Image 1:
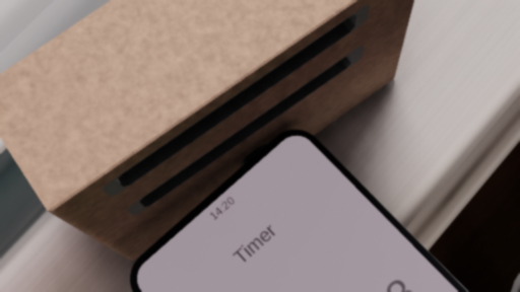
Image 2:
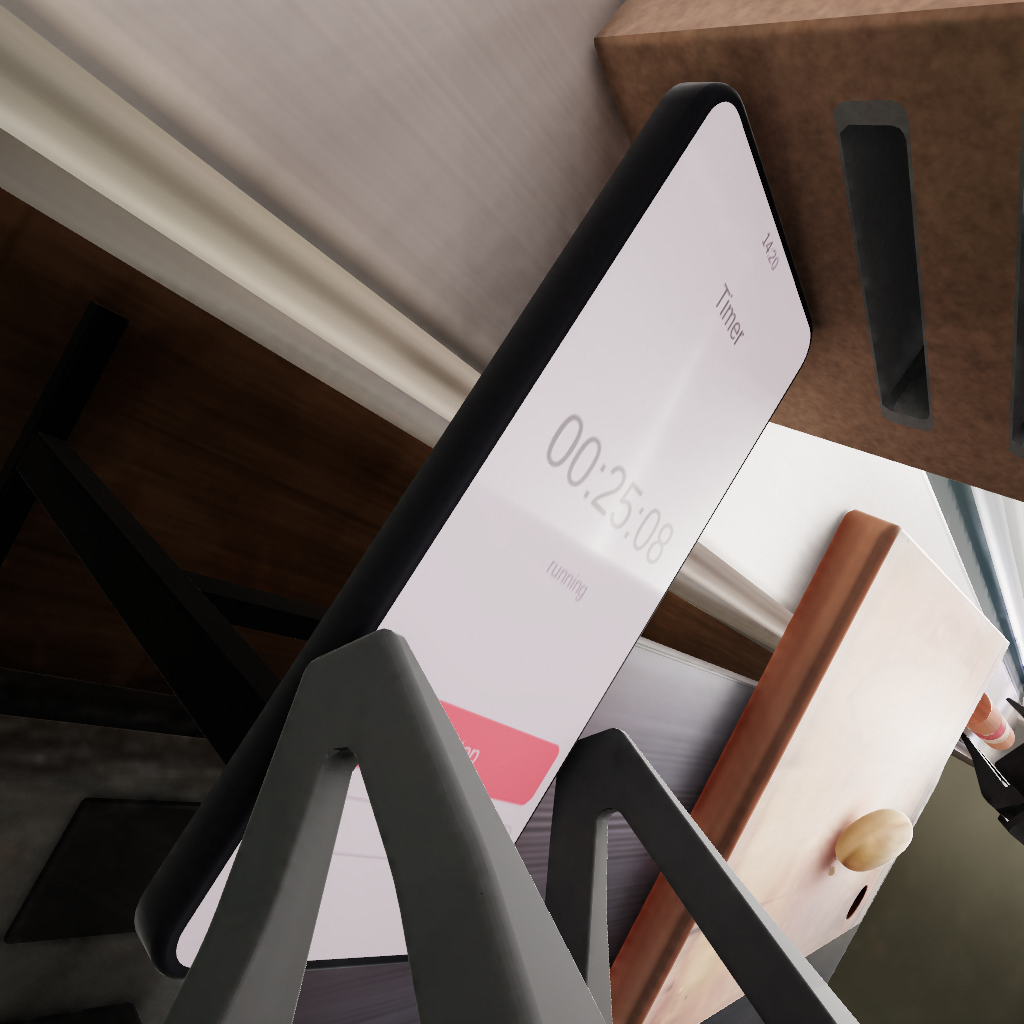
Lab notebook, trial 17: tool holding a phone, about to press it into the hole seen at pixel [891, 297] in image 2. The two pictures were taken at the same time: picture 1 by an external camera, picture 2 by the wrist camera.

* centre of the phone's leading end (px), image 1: [210, 197]
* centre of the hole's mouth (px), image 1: [248, 130]
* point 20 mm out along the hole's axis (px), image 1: [288, 184]
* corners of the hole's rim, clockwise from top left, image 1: [138, 201], [352, 51], [351, 65], [146, 208]
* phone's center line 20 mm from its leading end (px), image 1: [253, 244]
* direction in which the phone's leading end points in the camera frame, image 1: [-0.67, -0.70, 0.26]
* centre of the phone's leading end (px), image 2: [764, 221]
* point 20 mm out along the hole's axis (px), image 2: [836, 374]
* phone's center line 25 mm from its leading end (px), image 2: [697, 328]
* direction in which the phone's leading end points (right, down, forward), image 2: [0.53, -0.84, 0.10]
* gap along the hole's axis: 4.8 mm
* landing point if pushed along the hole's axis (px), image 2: [777, 203]
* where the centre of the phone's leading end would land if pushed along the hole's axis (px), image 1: [201, 185]
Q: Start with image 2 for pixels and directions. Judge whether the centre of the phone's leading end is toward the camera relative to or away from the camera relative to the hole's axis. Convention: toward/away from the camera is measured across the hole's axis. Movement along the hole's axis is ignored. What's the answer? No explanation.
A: toward
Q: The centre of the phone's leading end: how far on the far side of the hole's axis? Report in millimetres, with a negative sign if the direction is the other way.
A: -4.8
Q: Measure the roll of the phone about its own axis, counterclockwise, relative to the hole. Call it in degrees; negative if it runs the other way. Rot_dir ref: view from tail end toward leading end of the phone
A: -2
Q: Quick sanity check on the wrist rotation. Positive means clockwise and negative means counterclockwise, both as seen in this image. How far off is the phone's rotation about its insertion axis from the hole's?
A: 2°
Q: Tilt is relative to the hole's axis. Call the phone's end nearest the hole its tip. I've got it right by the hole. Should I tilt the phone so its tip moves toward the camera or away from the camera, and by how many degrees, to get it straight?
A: Tip away from the camera, 5°
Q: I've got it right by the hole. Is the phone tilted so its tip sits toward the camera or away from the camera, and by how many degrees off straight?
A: Tip toward the camera, 5°
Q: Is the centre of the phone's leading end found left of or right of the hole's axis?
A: left
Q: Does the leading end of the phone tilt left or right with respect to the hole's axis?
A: left
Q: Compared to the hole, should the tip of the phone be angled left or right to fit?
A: Right.
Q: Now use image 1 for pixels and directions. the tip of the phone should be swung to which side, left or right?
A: right
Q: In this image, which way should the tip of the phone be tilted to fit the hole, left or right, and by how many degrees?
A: Right, 7 degrees
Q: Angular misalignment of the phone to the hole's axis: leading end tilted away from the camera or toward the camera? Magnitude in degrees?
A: 1° away
